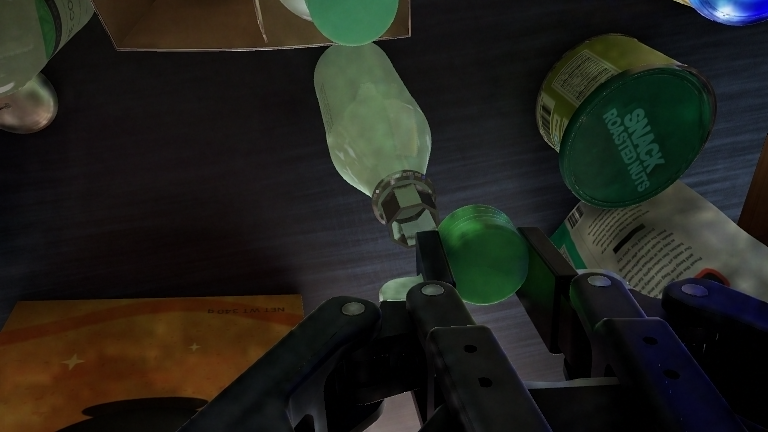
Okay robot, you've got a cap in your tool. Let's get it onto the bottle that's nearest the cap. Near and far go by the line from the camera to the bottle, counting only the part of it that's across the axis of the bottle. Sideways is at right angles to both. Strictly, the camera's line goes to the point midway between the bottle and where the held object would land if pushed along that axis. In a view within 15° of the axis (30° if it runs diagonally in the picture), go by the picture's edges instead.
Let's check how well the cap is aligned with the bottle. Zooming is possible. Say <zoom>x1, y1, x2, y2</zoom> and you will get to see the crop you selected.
<zoom>310, 90, 540, 320</zoom>
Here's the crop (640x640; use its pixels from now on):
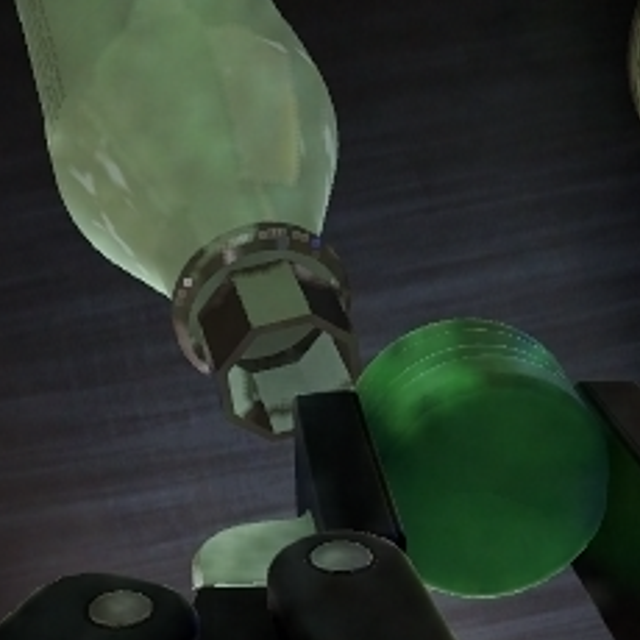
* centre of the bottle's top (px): (291, 379)
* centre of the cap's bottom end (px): (454, 422)
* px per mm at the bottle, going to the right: 7.5
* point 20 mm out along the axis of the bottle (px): (329, 471)
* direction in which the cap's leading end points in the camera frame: [-0.06, -0.35, 0.93]
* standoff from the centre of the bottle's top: 31 mm
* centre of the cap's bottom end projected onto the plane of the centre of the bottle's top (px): (378, 281)
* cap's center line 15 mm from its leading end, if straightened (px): (500, 506)
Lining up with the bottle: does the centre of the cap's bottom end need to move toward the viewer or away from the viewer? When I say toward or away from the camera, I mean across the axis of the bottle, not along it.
away
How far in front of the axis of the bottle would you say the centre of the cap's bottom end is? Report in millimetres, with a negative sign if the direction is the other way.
8
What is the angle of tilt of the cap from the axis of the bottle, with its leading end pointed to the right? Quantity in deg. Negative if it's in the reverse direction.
1
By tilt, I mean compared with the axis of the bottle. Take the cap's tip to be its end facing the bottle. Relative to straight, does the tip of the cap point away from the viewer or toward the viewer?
away
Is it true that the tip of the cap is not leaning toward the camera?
Yes
